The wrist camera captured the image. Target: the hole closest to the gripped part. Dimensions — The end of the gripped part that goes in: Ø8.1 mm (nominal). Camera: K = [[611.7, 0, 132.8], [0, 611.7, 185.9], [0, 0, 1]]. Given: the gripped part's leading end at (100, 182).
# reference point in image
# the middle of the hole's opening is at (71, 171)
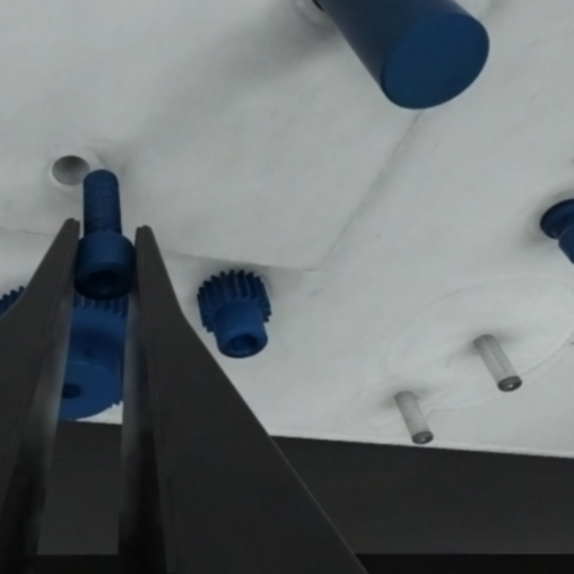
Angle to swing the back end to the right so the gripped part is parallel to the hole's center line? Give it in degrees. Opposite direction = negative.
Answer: 0

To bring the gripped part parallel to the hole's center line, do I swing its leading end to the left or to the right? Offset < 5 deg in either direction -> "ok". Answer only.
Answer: ok

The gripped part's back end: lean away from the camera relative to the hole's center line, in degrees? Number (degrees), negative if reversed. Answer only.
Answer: 4

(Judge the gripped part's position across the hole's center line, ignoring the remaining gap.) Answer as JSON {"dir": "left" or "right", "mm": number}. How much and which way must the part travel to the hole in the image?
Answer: {"dir": "left", "mm": 7}

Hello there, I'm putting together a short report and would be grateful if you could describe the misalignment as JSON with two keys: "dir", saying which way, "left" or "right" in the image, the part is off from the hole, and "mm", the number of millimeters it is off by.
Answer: {"dir": "right", "mm": 7}

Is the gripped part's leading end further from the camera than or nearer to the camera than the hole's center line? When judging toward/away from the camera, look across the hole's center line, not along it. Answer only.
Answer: Nearer

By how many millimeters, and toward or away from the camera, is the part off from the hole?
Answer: 2 mm toward the camera.

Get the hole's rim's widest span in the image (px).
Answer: 37

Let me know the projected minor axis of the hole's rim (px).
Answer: 29

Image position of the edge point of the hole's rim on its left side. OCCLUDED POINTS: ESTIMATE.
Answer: (52, 171)

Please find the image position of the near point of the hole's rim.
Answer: (70, 156)

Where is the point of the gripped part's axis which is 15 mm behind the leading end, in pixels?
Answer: (102, 231)

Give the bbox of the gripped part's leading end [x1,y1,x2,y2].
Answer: [83, 169, 118, 195]

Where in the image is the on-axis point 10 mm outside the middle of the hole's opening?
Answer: (70, 198)

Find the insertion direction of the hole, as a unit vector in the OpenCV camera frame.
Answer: [-0.06, -0.64, 0.77]

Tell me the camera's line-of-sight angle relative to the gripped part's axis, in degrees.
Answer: 44

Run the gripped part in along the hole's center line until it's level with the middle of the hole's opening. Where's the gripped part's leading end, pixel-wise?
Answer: (100, 164)

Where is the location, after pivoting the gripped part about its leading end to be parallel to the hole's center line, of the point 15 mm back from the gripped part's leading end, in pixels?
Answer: (102, 228)
